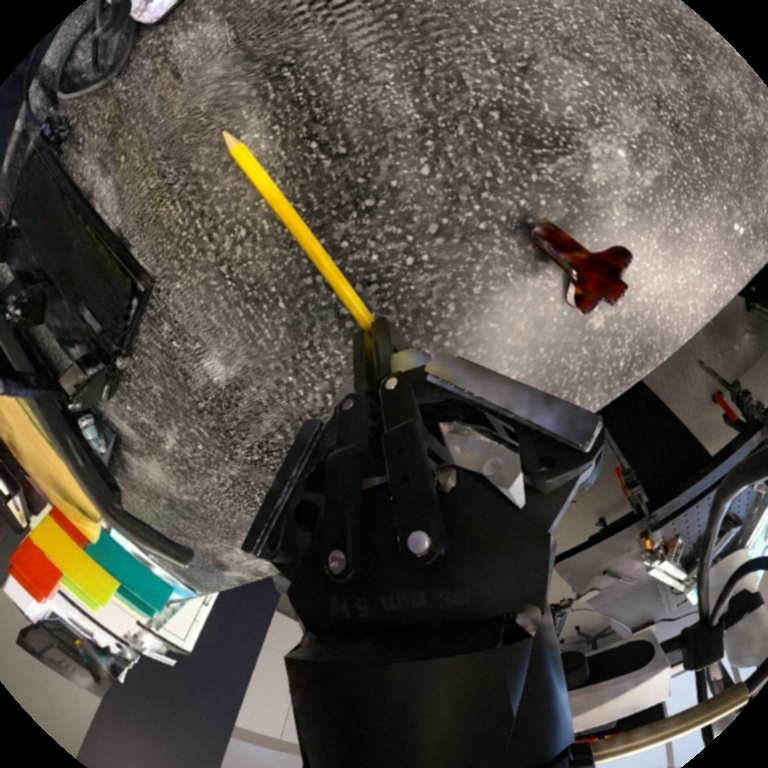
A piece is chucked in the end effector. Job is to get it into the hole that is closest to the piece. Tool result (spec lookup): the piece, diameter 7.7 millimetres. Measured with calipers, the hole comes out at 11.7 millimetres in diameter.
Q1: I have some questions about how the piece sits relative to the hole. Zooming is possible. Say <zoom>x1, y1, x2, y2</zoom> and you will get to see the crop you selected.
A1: <zoom>420, 390, 520, 490</zoom>
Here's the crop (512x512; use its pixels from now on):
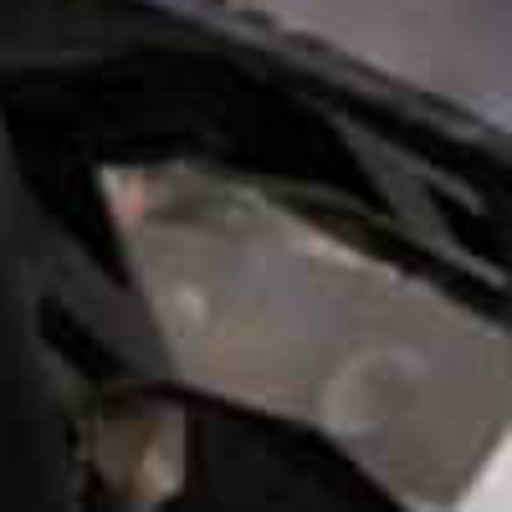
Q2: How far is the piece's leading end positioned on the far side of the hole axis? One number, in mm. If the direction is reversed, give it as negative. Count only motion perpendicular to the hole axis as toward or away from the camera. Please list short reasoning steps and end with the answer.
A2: Leading end at (126, 208), hole at (160, 324)
Gap along the axis ≈ 13.8 mm
Pushed straight in, it lands at (184, 290)
Its miss has a component of 13.5 px away from the camera
Scale that way ≈ 4.91 px/mm
Offset = 13.5 / 4.91 = 2.7 mm
Final answer: 2.7
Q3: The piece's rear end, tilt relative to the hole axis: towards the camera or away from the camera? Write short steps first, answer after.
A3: Leading end at (126, 208)
10 mm back along its center line: (87, 151)
If it were straight, that would be at (82, 145)
The difference has a component of 7.0 px towards the camera
At about 4.41 px/mm, that's 7.0 / 4.41 = 1.6 mm
Its rear end leans asin(1.6 / 10) = 9° that way, so its leading end points away from the camera
Final answer: towards
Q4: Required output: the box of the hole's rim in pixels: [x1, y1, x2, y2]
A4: [116, 286, 205, 363]
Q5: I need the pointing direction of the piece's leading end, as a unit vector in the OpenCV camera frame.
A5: [0.54, 0.70, 0.47]
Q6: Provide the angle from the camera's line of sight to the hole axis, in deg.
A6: 55 degrees
